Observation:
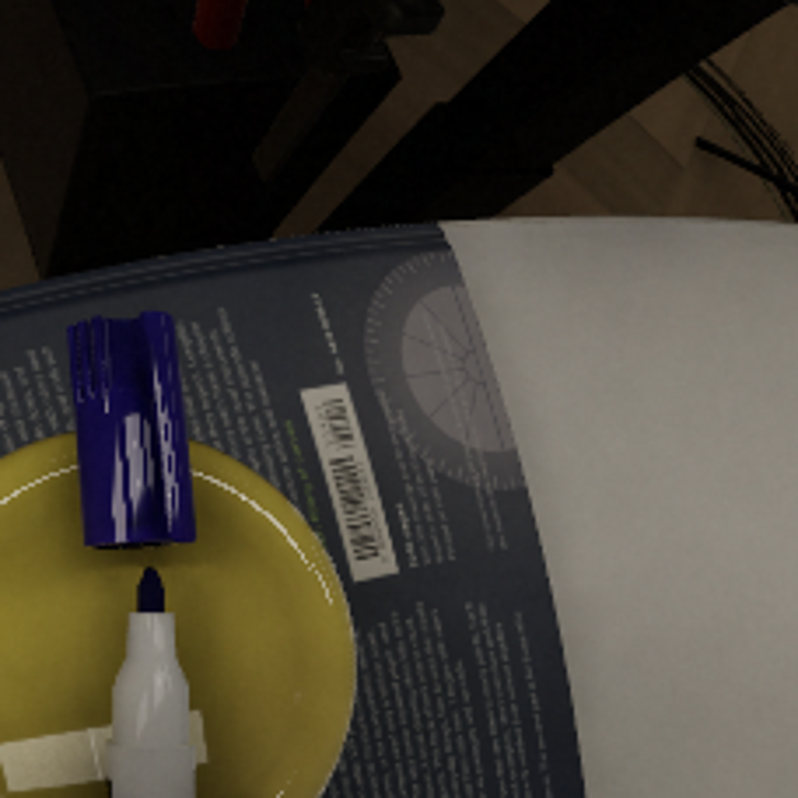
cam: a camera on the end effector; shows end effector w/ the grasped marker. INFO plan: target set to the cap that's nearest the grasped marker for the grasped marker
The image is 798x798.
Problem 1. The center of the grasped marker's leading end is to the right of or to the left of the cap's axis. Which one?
Right

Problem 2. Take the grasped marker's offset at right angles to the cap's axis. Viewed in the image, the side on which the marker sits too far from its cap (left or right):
Right

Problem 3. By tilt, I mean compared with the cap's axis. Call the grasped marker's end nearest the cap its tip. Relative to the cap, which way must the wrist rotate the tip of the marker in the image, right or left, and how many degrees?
Left, 3 degrees

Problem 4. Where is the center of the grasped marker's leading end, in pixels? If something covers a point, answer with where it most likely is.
(150, 566)

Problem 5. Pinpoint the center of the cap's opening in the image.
(131, 546)

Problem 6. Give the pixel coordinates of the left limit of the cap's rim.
(91, 548)

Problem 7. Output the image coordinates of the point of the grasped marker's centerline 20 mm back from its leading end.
(151, 690)

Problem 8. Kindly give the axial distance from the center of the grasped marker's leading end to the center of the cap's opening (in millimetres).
3.7

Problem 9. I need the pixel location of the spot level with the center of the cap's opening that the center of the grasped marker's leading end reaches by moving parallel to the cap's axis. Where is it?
(149, 543)
